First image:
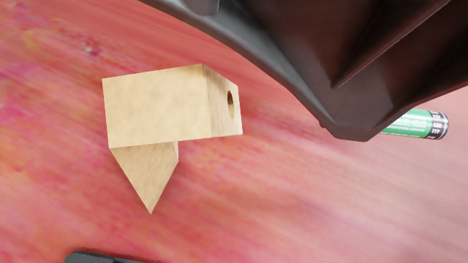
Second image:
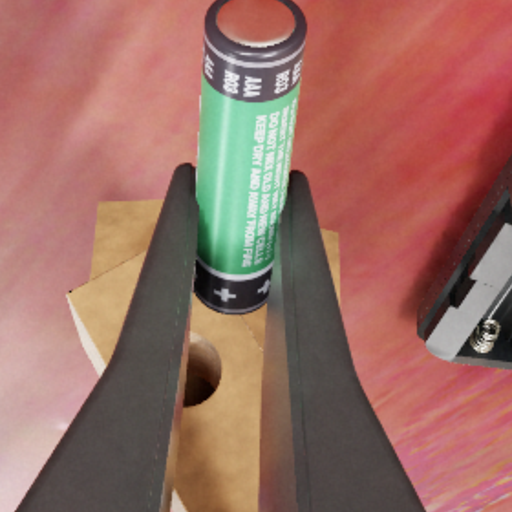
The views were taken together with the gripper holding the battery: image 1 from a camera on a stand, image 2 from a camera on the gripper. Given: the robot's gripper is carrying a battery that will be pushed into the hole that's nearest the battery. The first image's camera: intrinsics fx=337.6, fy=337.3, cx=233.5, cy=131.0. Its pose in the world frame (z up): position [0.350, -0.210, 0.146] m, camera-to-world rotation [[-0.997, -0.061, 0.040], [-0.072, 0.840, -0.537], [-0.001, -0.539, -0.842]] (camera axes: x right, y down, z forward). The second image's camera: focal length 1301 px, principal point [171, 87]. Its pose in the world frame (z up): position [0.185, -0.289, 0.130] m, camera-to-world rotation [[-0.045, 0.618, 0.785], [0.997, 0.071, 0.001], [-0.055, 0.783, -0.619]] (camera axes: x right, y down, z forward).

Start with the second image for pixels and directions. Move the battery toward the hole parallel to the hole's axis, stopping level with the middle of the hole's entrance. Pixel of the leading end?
[227, 351]

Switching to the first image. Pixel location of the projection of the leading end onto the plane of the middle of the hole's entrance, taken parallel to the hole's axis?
[232, 122]

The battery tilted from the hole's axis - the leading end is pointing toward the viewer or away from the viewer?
toward

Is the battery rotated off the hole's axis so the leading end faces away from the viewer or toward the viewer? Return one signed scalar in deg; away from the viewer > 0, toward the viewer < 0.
-16

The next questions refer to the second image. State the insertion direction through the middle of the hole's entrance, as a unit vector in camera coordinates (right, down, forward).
[0.02, 0.43, 0.90]

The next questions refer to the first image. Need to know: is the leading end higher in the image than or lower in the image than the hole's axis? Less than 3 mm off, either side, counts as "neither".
lower

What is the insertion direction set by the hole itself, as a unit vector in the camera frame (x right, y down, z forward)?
[-0.97, 0.11, 0.20]

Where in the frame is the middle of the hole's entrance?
[230, 105]

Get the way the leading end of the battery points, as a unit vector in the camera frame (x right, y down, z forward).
[-0.99, -0.10, -0.08]

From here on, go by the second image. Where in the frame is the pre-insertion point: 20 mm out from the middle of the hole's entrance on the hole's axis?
[182, 332]

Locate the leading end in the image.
[232, 289]

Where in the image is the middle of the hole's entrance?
[183, 368]

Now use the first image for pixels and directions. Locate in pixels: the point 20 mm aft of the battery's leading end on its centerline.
[374, 118]

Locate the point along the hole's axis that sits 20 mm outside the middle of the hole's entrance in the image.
[285, 98]

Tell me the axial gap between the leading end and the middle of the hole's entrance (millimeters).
31.2

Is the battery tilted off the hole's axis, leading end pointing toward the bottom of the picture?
no

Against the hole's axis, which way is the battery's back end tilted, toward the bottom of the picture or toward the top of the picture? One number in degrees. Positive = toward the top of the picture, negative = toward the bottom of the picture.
-13

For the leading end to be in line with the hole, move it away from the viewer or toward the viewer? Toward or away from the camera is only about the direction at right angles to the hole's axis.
away

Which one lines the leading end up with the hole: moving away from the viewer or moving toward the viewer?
away

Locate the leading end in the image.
[319, 113]

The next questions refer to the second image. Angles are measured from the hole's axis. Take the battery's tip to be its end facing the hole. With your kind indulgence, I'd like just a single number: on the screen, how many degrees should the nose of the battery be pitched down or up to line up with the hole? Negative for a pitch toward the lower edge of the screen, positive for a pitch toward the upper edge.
+20°

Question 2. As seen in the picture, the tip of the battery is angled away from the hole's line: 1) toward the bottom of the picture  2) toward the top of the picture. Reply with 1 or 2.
1
